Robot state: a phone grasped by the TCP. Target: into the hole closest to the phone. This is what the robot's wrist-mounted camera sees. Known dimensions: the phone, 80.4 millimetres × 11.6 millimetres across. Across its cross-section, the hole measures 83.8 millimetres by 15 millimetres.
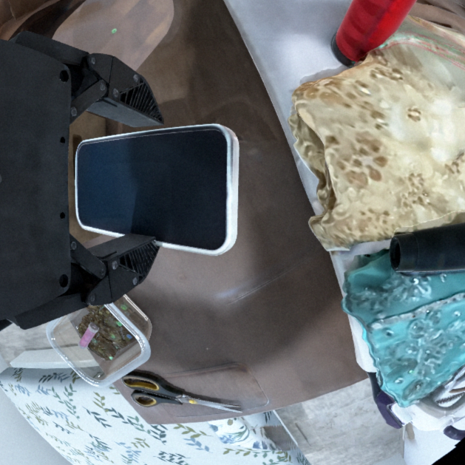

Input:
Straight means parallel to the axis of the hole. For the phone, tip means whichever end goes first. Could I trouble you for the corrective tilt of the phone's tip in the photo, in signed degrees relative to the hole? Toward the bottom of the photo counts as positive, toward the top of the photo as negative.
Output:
+5°
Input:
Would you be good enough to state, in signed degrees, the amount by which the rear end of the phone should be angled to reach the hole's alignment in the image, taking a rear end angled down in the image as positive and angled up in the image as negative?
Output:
-5°
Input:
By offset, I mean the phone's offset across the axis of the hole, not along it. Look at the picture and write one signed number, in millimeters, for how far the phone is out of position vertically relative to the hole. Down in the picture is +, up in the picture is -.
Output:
+7.4 mm
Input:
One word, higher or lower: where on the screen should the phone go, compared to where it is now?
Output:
higher
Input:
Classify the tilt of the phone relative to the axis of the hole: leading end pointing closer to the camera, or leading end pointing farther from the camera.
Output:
Farther
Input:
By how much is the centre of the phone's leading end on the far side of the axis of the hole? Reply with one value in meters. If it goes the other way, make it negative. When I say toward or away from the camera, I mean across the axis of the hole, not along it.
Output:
-0.0083
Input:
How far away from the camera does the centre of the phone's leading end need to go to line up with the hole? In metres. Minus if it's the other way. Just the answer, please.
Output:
0.0083
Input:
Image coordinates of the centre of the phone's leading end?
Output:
(79, 184)
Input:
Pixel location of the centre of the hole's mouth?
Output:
(78, 176)
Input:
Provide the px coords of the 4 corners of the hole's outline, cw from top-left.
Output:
(72, 133), (81, 135), (87, 218), (78, 220)
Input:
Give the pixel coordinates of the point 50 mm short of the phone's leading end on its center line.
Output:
(111, 185)
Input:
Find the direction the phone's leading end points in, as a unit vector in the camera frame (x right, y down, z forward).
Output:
[-0.94, -0.05, 0.34]
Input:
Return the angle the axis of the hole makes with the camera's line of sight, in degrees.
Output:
50°
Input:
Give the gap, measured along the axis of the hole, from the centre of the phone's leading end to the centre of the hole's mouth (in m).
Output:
0.0063 m
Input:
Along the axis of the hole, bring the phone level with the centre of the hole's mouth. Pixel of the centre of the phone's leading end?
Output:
(74, 185)
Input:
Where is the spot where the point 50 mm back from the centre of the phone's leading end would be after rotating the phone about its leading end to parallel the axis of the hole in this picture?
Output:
(122, 179)
